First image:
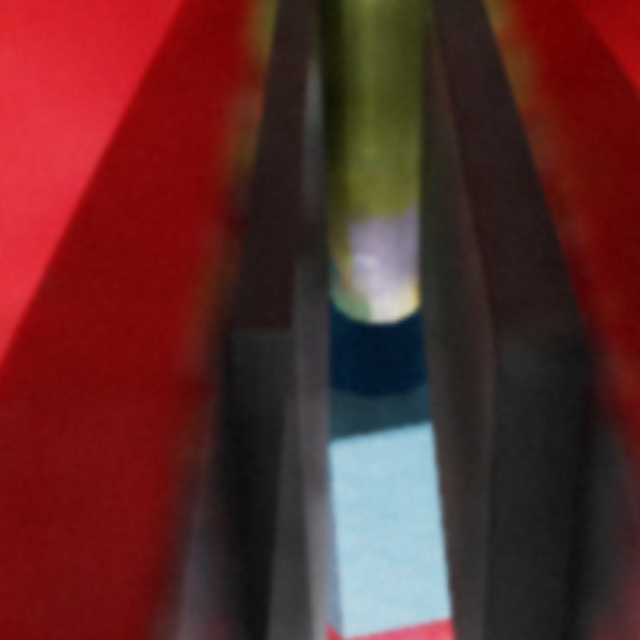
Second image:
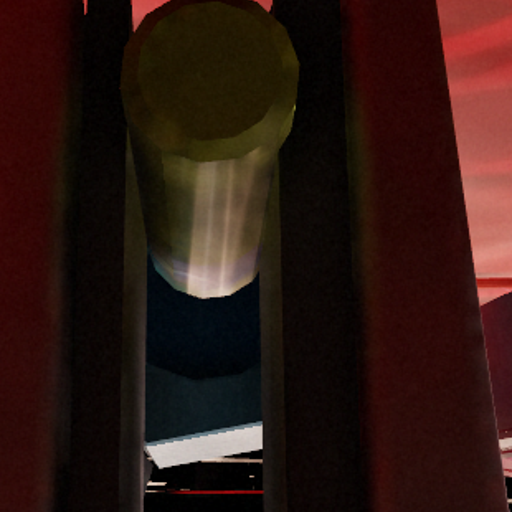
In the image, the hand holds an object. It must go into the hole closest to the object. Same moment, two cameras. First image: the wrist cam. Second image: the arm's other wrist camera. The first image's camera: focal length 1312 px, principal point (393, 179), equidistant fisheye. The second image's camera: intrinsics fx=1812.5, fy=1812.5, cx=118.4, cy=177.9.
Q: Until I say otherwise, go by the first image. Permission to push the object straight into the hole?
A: Yes. It's lined up and straight, so push it straight in.
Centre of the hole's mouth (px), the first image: (376, 331)
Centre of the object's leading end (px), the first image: (377, 293)
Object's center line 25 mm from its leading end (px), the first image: (374, 35)
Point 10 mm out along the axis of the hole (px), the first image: (375, 245)
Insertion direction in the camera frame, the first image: [0.00, 0.72, 0.69]
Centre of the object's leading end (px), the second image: (208, 239)
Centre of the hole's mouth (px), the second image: (205, 275)
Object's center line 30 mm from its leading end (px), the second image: (209, 113)
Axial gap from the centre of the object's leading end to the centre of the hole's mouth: 2.5 mm
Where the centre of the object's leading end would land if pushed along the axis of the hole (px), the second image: (208, 245)
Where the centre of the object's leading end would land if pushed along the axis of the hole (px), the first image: (377, 313)
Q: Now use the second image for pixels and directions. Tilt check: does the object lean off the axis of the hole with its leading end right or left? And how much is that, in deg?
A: 0°
